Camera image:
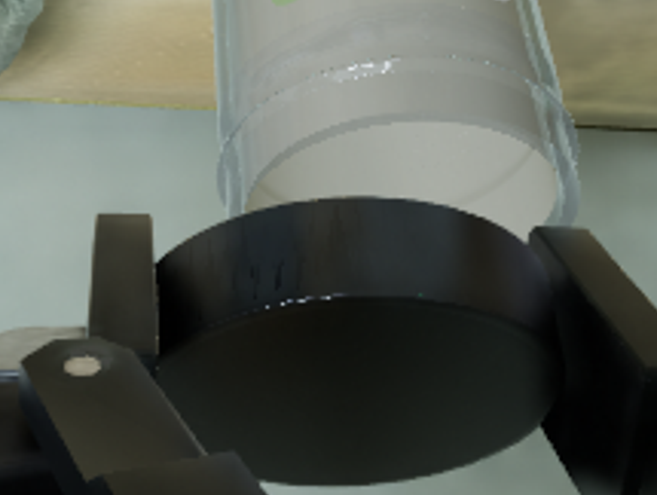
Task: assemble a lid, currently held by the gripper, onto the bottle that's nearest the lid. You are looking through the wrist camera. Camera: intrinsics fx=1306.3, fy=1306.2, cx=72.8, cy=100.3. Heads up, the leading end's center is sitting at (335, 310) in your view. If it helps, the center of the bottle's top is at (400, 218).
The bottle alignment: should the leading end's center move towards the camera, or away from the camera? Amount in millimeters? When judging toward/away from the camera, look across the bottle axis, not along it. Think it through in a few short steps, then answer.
Leading end at (335, 310), bottle at (400, 218)
Gap along the axis ≈ 15.4 mm
Pushed straight on, it lands at (324, 209)
Its miss has a component of 17.8 px towards the camera
Scale that way ≈ 4.25 px/mm
Offset = 17.8 / 4.25 = 4.2 mm
Final answer: away, 4.2 mm
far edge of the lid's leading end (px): (351, 401)
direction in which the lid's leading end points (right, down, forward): [0.03, -0.78, 0.63]
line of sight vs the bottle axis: 56°
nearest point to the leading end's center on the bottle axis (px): (415, 320)
